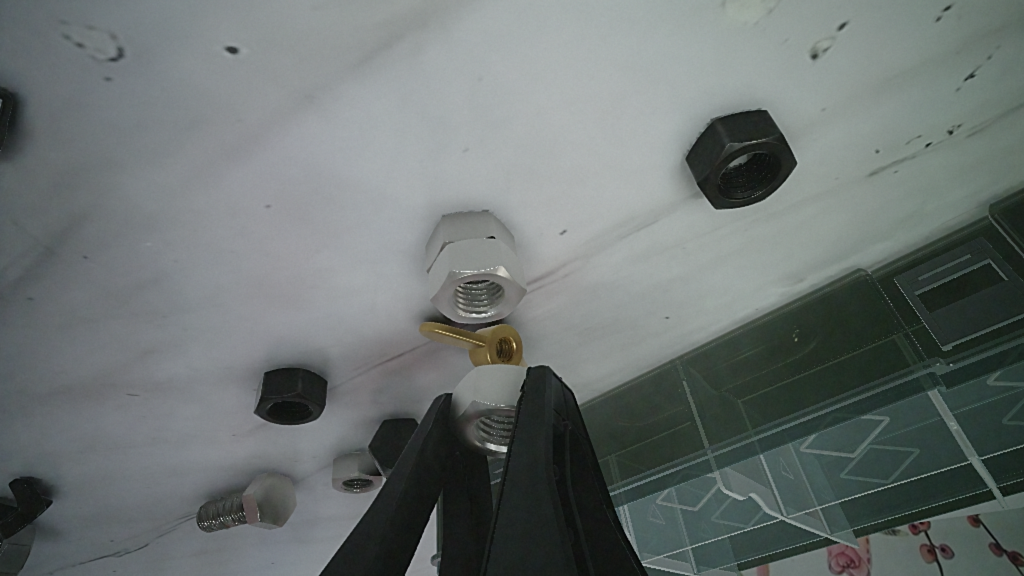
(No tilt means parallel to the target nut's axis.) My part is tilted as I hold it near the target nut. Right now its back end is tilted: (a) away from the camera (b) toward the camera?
b
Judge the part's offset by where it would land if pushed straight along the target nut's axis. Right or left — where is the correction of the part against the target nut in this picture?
Left
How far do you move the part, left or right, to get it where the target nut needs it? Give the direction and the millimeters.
4 mm left
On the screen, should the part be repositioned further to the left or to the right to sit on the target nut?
It should be repositioned further to the left.
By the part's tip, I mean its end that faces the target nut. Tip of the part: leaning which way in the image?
Right
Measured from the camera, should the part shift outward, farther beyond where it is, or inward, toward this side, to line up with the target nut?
Inward
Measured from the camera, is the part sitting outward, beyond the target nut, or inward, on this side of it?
Outward
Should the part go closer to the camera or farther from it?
Closer
